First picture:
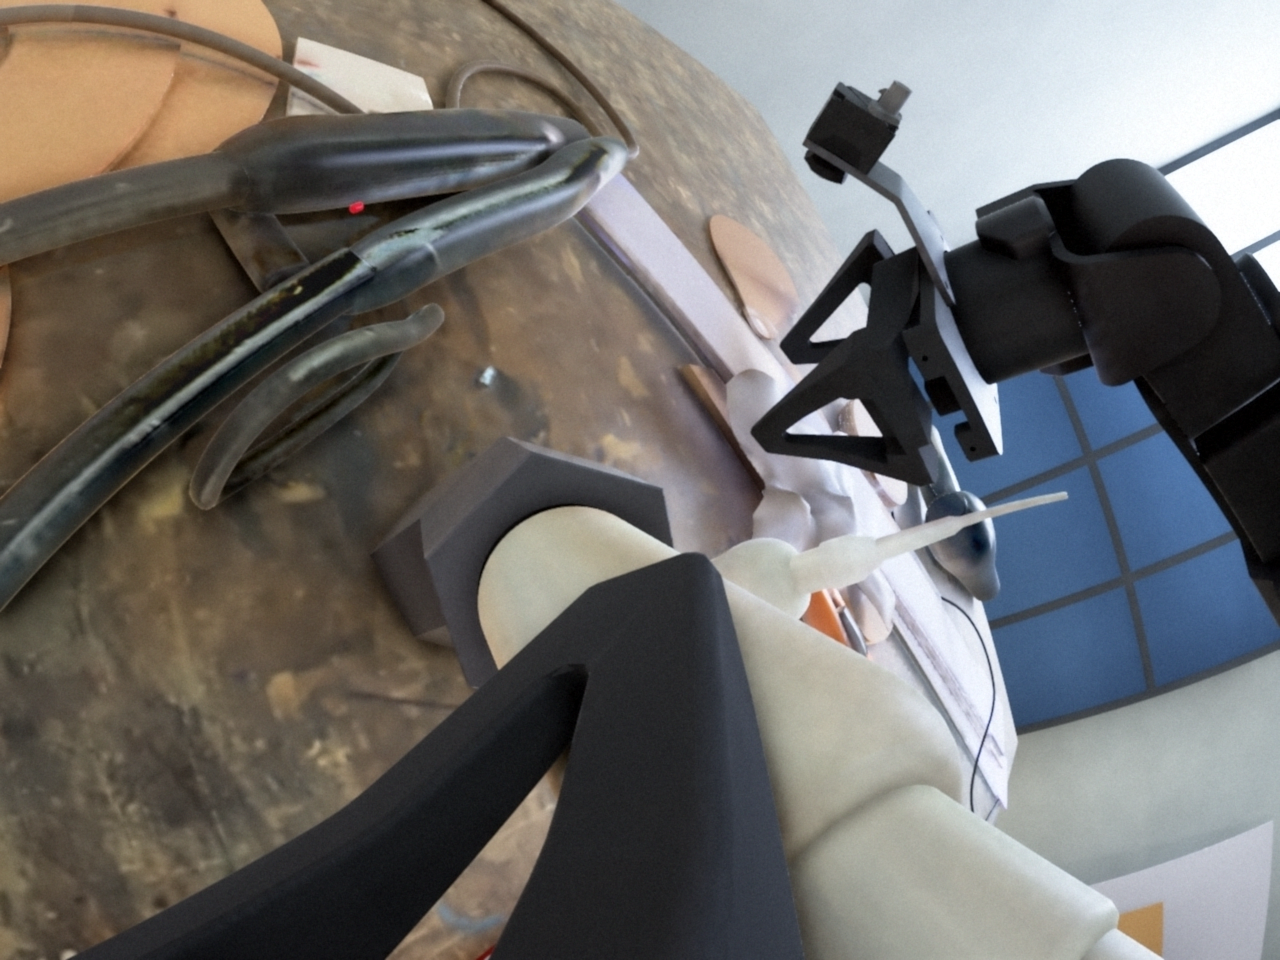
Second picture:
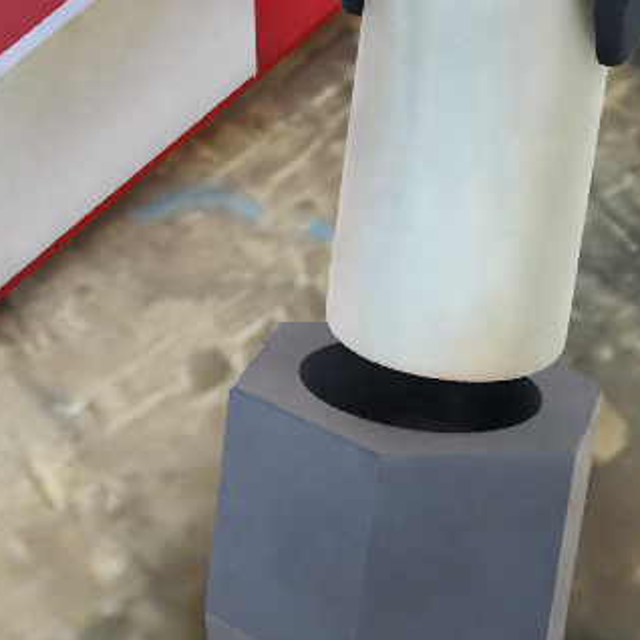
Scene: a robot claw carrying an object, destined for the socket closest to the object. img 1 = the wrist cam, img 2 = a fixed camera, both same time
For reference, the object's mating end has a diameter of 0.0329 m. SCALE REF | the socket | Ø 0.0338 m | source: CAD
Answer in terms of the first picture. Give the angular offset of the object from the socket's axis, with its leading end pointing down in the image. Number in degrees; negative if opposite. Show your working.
Leading end at (567, 594)
50 mm back along its center line: (697, 737)
If it were straight, that would be at (691, 744)
The difference has a component of 5.4 px up in the image
At about 7.48 px/mm, that's 5.4 / 7.48 = 0.7 mm
Its rear end leans asin(0.7 / 50) = 1° that way, so its leading end points down in the image
=> +1
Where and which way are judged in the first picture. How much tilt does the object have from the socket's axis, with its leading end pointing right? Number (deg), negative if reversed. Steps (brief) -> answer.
Leading end at (567, 594)
50 mm back along its center line: (697, 737)
If it were straight, that would be at (691, 744)
The difference has a component of 5.1 px right
At about 8.61 px/mm, that's 5.1 / 8.61 = 0.6 mm
Its rear end leans asin(0.6 / 50) = 1° that way, so its leading end points left
=> -1
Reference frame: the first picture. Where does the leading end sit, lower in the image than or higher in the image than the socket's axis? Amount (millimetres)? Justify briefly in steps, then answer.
Leading end at (567, 594), socket at (565, 590)
Gap along the axis ≈ 7.2 mm
Pushed straight in, it lands at (557, 582)
Its miss has a component of 8.8 px up in the image
Scale that way ≈ 4.92 px/mm
Offset = 8.8 / 4.92 = 1.8 mm
=> 1.8 mm higher
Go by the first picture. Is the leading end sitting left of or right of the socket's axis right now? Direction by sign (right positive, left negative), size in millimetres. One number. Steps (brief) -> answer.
Leading end at (567, 594), socket at (565, 590)
Gap along the axis ≈ 7.2 mm
Pushed straight in, it lands at (557, 582)
Its miss has a component of 7.3 px left
Scale that way ≈ 5.1 px/mm
Offset = 7.3 / 5.1 = 1.4 mm
=> -1.4
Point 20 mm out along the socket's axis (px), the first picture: (597, 629)
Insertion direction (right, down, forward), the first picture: [-0.37, -0.16, 0.92]
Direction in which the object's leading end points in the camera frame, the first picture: [-0.38, -0.14, 0.91]
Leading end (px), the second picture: (443, 338)
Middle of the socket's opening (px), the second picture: (420, 384)
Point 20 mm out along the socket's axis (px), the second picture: (439, 248)
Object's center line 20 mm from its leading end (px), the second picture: (462, 201)
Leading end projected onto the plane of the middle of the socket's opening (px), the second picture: (436, 387)
